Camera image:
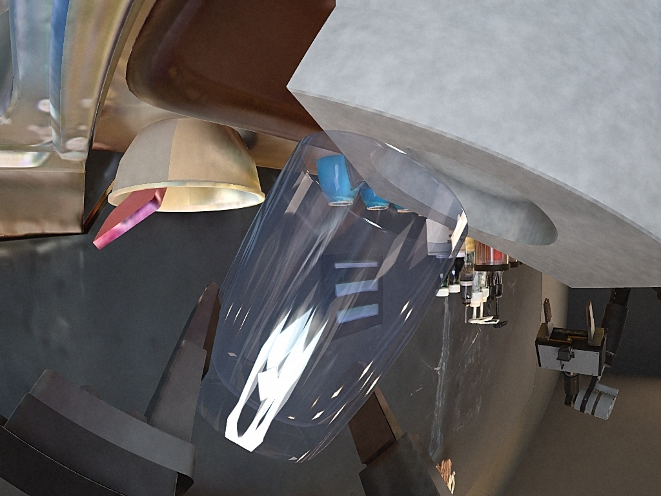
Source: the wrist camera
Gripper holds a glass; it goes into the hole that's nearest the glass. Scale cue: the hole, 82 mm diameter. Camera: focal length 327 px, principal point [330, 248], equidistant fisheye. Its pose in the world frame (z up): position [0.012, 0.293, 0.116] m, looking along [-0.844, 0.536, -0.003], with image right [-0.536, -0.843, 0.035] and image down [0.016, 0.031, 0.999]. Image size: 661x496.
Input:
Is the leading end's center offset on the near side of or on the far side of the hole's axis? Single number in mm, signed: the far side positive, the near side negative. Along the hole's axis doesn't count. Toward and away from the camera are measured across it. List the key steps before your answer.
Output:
Leading end at [380, 194], hole at [462, 201]
Gap along the axis ≈ 11.2 mm
Pushed straight in, it lands at [391, 170]
Its miss has a component of 1.7 px to the far side
Scale that way ≈ 0.61 px/mm
Offset = 1.7 / 0.61 = 2.8 mm
Answer: 2.8

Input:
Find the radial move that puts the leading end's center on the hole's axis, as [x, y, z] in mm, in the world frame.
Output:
[-7.3, -27.4, 14.5]

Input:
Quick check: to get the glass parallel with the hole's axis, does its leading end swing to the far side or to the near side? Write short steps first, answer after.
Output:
If it were straight, the glass would be seen about 80° from end-on
It's seen about 67° from end-on
Its rear end leans 80 - 67 = 13° to the near side, so its leading end points to the far side
Answer: Near side

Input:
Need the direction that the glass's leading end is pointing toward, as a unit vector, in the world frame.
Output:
[-0.43, -0.34, -0.84]

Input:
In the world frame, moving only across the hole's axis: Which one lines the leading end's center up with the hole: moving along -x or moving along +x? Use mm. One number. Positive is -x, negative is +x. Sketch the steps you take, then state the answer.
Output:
Move right ≈ 31.7 mm, along [-0.31, -0.83, 0.46]
Move to the far side ≈ -2.7 mm, along [-0.93, 0.37, 0.04]
x: 31.7 × -0.31 + -2.7 × -0.93 = -7.3 mm
Answer: 7.3

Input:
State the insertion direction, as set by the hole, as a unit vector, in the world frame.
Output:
[-0.21, -0.41, -0.89]

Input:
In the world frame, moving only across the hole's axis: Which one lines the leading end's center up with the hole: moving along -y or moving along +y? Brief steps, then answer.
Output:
Move right ≈ 31.7 mm, along [-0.31, -0.83, 0.46]
Move to the far side ≈ -2.7 mm, along [-0.93, 0.37, 0.04]
y: 31.7 × -0.83 + -2.7 × 0.37 = -27.3 mm
Answer: -y

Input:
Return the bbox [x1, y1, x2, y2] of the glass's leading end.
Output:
[298, 128, 469, 243]

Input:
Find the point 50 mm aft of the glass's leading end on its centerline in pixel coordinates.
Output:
[319, 302]

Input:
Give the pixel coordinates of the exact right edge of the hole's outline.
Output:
[545, 245]

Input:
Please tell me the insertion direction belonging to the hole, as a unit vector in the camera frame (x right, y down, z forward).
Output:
[0.43, -0.90, -0.05]

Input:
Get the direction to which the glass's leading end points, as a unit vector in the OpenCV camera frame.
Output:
[0.49, -0.85, 0.19]

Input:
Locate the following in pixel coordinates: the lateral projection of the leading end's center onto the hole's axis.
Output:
[451, 226]
